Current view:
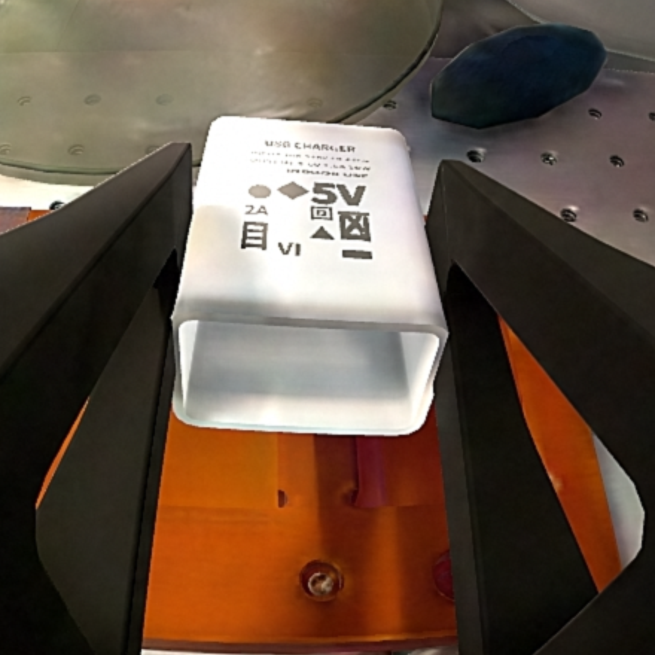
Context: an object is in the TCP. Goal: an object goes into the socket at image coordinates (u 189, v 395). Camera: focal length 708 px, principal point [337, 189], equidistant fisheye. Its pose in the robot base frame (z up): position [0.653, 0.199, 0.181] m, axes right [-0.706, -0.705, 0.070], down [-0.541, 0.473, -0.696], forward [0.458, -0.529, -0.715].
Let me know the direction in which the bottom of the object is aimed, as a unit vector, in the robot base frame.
[-0.08, 0.15, -0.99]

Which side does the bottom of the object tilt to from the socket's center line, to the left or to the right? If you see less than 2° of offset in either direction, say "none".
left

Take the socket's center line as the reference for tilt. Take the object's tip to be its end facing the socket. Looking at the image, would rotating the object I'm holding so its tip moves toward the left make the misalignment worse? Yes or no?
Yes
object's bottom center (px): [298, 313]

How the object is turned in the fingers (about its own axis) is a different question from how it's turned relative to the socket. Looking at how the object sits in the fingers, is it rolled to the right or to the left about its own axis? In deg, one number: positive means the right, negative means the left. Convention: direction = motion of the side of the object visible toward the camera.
0

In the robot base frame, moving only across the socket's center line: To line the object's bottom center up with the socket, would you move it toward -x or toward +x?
+x
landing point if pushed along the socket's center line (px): [294, 404]
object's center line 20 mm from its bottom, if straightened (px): [302, 232]
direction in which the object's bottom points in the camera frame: [-0.11, 0.80, 0.59]

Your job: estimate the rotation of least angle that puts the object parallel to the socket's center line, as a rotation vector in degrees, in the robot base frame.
[-9, -5, 0]
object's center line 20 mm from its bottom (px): [309, 216]

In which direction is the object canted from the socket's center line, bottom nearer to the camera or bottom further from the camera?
nearer

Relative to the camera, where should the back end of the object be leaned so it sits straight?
Toward the camera

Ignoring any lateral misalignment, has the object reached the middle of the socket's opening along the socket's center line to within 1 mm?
no
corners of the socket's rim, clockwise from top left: [112, 296], [286, 300], [287, 509], [80, 500]

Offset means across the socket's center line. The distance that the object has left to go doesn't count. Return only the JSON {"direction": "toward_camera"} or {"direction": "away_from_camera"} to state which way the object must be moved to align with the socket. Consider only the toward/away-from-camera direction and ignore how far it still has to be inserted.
{"direction": "away_from_camera"}
